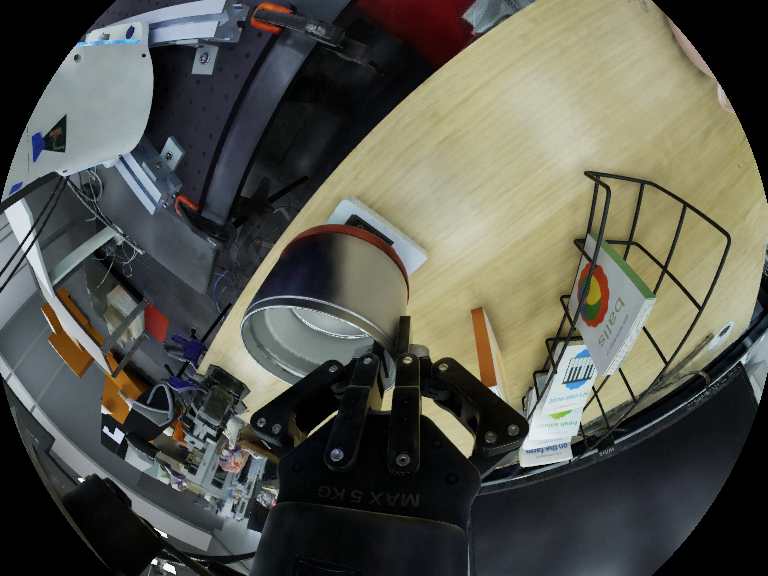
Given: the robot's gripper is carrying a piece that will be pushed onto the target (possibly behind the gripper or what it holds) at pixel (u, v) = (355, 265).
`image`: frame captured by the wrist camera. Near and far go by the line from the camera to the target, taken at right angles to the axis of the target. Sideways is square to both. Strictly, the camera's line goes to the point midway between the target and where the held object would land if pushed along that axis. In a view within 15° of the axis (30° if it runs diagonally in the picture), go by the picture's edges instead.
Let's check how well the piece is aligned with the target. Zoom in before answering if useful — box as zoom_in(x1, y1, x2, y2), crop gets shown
zoom_in(220, 180, 490, 450)
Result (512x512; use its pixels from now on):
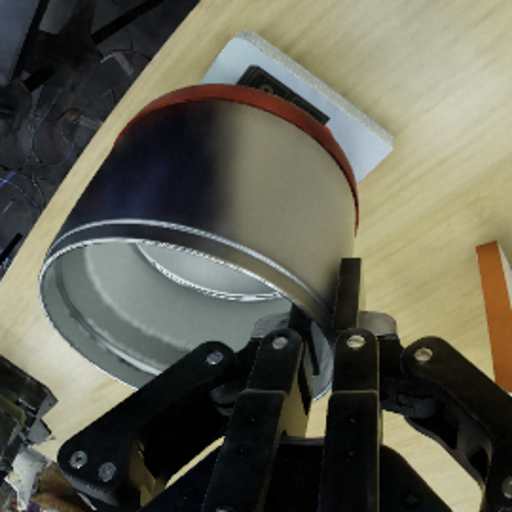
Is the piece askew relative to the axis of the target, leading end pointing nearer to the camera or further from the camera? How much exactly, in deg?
nearer, 5.9 deg
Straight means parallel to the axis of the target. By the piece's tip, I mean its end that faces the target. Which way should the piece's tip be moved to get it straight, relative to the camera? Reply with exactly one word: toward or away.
away
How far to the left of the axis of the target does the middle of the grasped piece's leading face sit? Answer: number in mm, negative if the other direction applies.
4.3
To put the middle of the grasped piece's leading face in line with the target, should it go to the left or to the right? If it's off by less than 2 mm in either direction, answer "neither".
right
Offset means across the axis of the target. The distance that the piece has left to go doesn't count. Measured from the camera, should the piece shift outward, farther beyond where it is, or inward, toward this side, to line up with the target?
Inward
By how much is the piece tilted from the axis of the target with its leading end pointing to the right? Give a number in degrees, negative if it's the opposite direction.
-3.1
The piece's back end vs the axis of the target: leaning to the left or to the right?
right
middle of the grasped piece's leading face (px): (234, 188)
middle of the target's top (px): (256, 162)
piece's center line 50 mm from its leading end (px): (205, 271)
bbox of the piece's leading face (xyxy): [122, 81, 356, 267]
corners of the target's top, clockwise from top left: (235, 30), (394, 149), (273, 264), (138, 176)
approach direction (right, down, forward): [0.14, -0.59, 0.80]
